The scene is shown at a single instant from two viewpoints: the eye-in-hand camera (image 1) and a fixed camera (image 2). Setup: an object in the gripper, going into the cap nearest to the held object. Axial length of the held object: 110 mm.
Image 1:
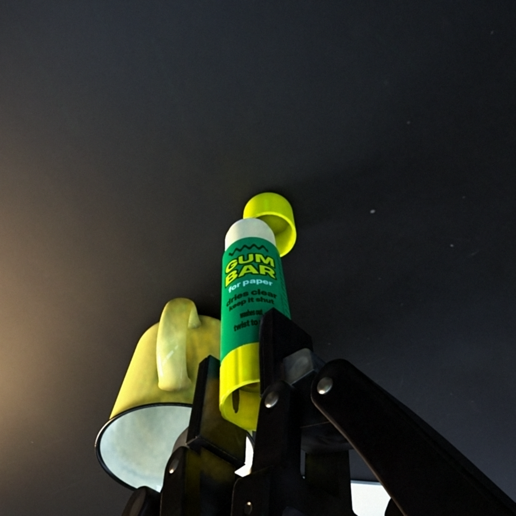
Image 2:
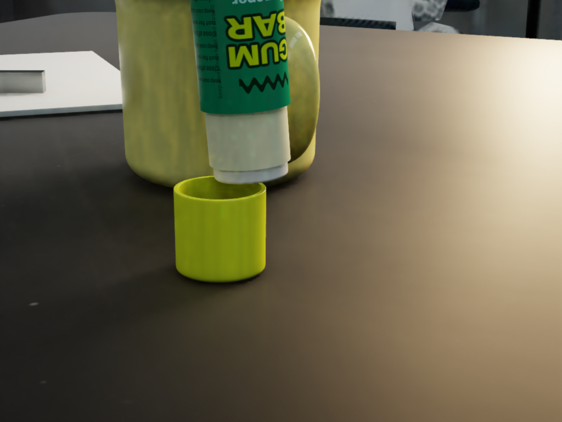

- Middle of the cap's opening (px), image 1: [269, 236]
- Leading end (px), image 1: [249, 236]
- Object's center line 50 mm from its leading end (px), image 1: [254, 294]
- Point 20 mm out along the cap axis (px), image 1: [269, 255]
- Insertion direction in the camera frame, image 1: [0.00, -0.53, 0.85]
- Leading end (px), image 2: [251, 175]
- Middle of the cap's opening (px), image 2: [219, 187]
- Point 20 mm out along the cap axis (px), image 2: [219, 128]
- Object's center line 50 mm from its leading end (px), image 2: [238, 24]
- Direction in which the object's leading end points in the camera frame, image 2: [0.07, 0.96, 0.27]
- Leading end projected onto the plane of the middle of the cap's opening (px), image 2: [251, 185]
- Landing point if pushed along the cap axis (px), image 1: [249, 233]
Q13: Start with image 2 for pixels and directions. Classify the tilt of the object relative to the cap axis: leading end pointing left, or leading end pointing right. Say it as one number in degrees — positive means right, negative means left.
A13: +5
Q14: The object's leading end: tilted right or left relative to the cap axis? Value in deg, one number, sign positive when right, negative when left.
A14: +5
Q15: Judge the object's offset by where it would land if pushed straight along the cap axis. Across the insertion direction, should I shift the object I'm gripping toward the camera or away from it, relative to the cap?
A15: I should shift it toward the camera.
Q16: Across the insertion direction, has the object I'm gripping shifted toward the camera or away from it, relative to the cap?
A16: It has shifted away from the camera.
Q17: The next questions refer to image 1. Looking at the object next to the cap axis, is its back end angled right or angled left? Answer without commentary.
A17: Right
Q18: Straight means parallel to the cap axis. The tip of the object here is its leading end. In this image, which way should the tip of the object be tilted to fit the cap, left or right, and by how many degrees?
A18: Right, 3 degrees
